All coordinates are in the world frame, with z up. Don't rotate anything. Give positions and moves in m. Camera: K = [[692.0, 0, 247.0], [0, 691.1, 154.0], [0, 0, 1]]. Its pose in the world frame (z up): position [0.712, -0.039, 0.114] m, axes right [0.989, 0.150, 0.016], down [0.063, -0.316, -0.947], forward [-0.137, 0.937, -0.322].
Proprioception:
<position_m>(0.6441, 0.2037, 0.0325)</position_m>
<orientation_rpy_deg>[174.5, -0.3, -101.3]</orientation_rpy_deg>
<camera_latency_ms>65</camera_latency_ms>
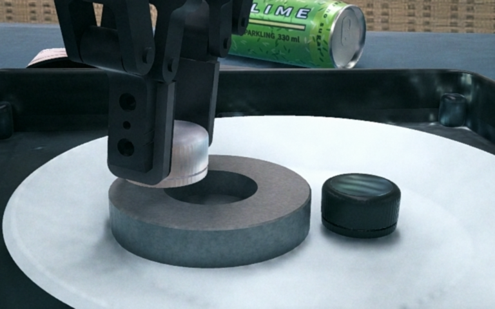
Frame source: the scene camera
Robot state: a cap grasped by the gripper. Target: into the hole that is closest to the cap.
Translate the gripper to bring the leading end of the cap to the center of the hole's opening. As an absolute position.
(0.6625, 0.2003, 0.0296)
